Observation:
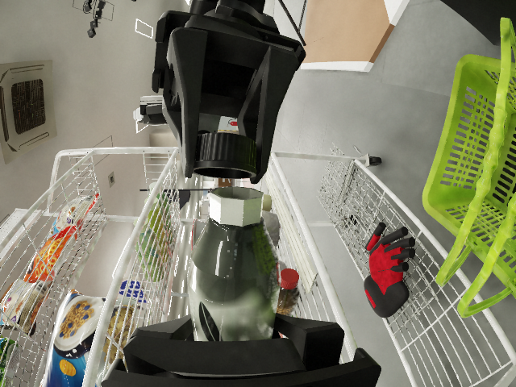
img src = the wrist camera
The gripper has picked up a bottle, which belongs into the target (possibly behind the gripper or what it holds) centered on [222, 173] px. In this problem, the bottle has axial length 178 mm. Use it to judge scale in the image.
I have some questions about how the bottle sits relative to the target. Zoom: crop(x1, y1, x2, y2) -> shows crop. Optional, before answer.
crop(40, 77, 350, 387)
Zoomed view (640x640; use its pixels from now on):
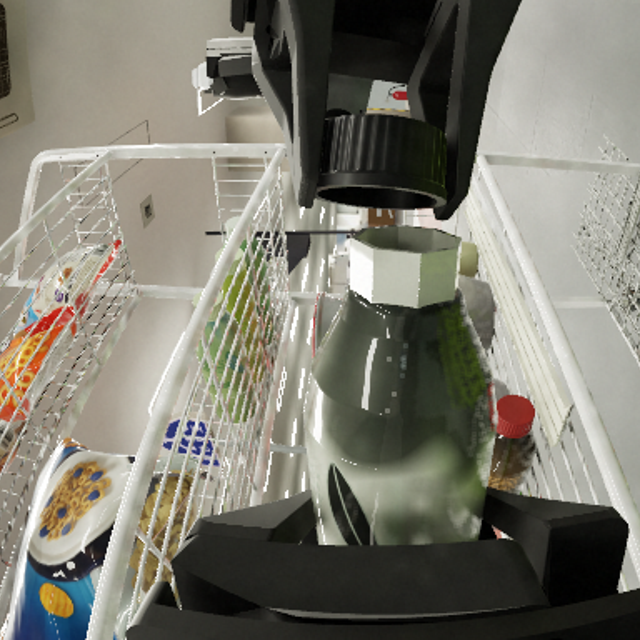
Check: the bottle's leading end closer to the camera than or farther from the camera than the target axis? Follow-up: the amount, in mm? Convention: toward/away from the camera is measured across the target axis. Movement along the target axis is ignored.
Can't tell exactly from this view: somewhere between 6.0 mm closer and 4.0 mm farther. A closer look or another angle would help.
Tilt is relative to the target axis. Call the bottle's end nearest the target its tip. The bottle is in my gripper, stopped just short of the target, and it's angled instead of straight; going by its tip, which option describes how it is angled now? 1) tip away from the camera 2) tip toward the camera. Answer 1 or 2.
2
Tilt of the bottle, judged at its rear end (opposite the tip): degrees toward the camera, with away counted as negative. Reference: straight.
-20°
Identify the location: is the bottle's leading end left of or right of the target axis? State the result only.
Right
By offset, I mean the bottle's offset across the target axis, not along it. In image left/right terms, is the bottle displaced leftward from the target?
No
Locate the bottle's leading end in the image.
[407, 237]
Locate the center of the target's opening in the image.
[377, 198]
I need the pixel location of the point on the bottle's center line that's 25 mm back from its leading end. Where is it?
[403, 333]
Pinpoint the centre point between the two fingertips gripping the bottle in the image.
[396, 501]
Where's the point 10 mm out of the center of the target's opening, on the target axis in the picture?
[374, 240]
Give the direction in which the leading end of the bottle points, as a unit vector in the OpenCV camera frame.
[0.07, -0.97, -0.25]
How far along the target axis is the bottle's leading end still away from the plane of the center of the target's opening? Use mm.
8.5 mm
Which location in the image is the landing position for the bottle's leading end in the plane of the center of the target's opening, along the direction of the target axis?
[409, 201]
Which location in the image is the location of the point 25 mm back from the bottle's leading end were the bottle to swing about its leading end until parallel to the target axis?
[403, 343]
